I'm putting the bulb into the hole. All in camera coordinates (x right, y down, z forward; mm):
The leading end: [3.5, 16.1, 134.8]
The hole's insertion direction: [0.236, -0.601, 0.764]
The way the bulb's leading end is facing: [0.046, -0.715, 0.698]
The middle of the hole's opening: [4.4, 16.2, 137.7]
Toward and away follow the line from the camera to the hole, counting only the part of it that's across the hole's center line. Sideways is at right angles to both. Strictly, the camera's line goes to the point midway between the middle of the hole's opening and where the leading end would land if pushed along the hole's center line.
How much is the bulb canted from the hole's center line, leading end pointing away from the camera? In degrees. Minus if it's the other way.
-5
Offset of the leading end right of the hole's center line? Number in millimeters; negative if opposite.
-0.8
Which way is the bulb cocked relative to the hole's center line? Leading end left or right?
Left
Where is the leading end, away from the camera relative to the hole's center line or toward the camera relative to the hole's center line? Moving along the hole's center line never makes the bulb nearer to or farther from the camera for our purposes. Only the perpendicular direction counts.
Toward
